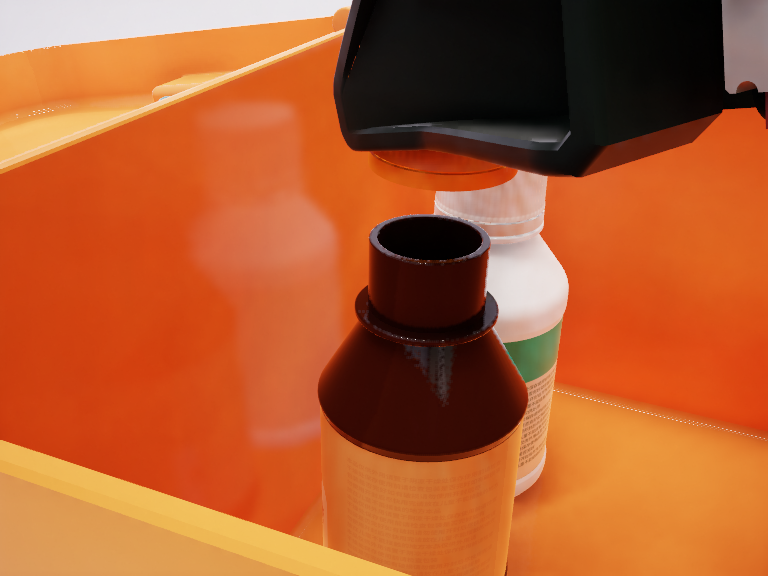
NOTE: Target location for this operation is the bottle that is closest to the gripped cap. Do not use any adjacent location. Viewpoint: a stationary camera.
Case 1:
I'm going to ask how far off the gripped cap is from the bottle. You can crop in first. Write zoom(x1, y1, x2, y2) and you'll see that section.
zoom(310, 90, 530, 310)
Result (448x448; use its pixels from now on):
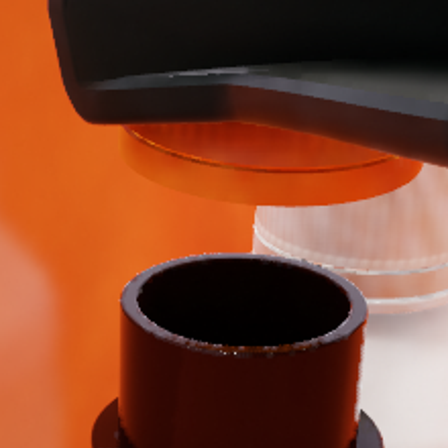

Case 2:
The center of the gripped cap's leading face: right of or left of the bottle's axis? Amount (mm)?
right, 2 mm

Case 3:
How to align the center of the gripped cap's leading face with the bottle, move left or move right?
left

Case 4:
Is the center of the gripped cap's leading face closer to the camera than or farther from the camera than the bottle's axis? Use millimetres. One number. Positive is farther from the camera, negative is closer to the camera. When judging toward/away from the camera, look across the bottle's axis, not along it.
6

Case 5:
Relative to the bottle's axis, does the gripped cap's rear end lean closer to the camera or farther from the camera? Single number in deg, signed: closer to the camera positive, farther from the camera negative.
1

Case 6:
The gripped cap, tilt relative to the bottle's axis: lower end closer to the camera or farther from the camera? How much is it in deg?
farther, 1°

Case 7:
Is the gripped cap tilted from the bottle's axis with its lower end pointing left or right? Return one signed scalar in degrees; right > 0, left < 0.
0
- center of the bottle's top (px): [243, 299]
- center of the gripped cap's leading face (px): [270, 151]
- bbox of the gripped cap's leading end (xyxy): [119, 102, 423, 208]
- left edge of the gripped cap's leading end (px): [118, 143]
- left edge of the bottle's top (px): [119, 293]
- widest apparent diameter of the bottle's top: 249 px
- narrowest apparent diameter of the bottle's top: 101 px
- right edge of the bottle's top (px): [369, 305]
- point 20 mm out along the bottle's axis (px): [253, 98]
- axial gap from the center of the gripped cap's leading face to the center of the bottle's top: 13 mm
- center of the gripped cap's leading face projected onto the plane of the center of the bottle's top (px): [263, 277]
